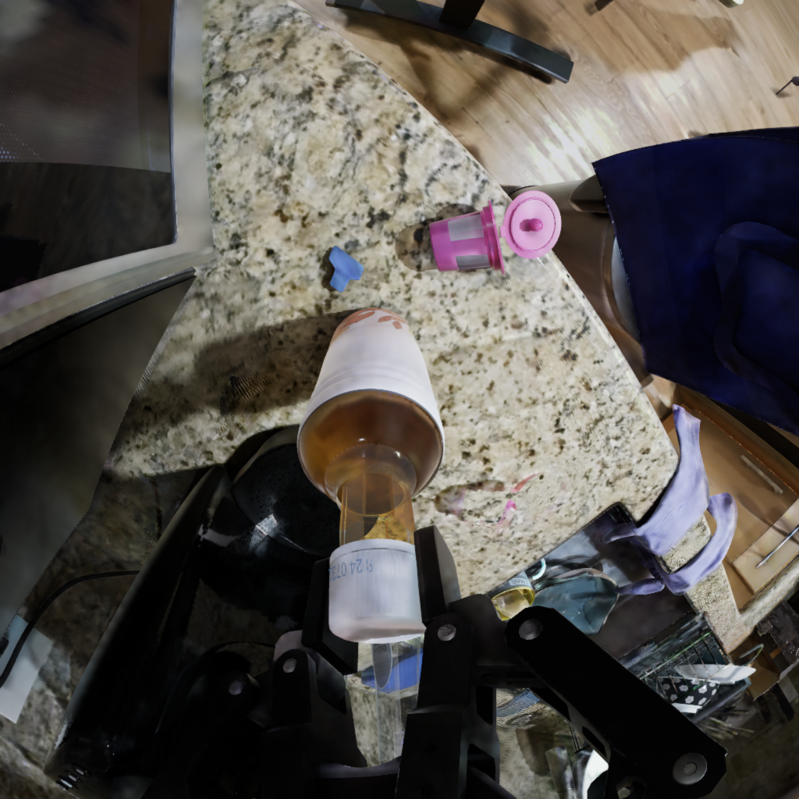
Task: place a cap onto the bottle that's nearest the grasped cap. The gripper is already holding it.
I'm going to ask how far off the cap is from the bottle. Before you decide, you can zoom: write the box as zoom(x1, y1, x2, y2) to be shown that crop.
zoom(270, 500, 460, 690)
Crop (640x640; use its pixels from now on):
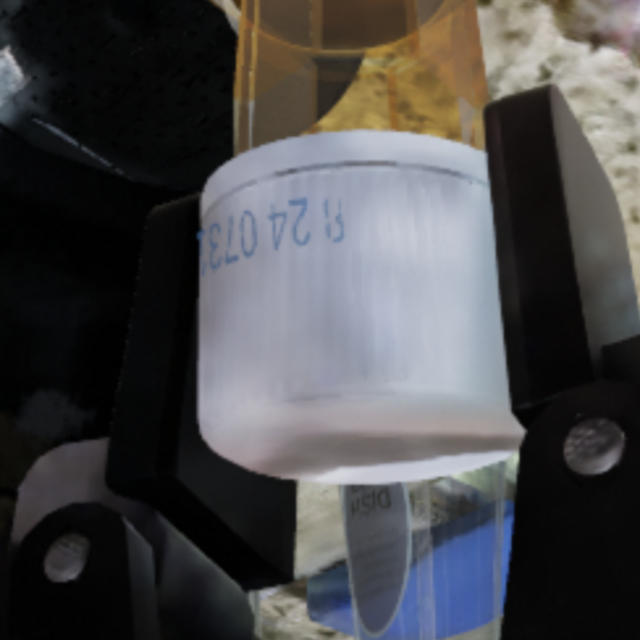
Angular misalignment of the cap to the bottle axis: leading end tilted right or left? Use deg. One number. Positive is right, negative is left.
-1
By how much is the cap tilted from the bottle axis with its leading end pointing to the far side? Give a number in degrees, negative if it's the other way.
-15
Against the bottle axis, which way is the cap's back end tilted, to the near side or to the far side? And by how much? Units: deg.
far side, 15°
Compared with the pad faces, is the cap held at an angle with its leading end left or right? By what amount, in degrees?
right, 4°
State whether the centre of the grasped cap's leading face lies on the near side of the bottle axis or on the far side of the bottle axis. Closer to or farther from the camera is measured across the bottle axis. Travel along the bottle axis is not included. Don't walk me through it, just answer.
far side
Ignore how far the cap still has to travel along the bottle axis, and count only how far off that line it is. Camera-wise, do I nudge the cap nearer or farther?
nearer
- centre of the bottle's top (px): [360, 139]
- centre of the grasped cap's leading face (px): [360, 204]
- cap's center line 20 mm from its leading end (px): [370, 399]
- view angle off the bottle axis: 46°
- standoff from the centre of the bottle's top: 4.1 mm
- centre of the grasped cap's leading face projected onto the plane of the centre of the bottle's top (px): [360, 174]
